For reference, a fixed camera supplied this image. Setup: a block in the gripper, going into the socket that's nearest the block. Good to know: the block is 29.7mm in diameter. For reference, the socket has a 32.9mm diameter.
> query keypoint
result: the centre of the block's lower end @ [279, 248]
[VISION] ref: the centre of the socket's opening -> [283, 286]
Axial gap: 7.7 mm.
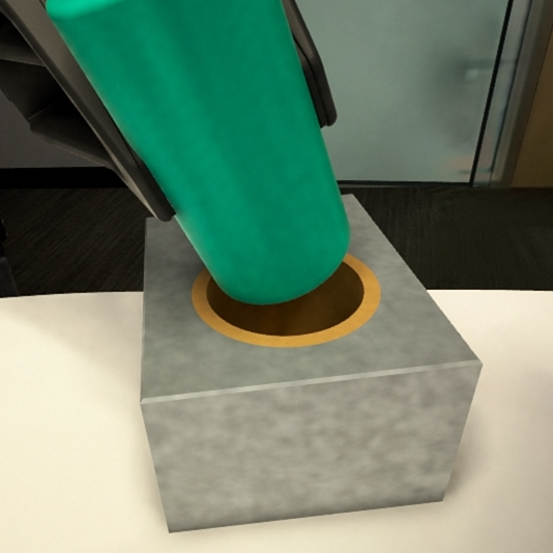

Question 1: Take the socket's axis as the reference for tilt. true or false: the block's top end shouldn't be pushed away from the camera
false

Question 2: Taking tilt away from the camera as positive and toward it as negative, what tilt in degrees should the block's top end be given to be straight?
+16°

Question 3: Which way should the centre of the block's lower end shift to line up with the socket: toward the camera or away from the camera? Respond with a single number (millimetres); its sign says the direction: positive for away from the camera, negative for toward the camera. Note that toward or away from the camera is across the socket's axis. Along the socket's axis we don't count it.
-2.7

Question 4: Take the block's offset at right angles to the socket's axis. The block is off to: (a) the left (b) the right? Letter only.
a

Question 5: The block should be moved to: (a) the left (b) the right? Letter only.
b

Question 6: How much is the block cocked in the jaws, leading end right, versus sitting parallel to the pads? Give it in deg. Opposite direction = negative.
0

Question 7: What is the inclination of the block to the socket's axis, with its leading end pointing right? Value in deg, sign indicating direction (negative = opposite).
17

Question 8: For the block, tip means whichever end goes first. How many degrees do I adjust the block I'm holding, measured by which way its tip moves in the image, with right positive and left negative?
-17°
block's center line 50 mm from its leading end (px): [173, 17]
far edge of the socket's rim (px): [283, 247]
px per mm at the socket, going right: 4.8
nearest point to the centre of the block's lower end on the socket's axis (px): [283, 255]
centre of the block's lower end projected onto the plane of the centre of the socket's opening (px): [279, 279]
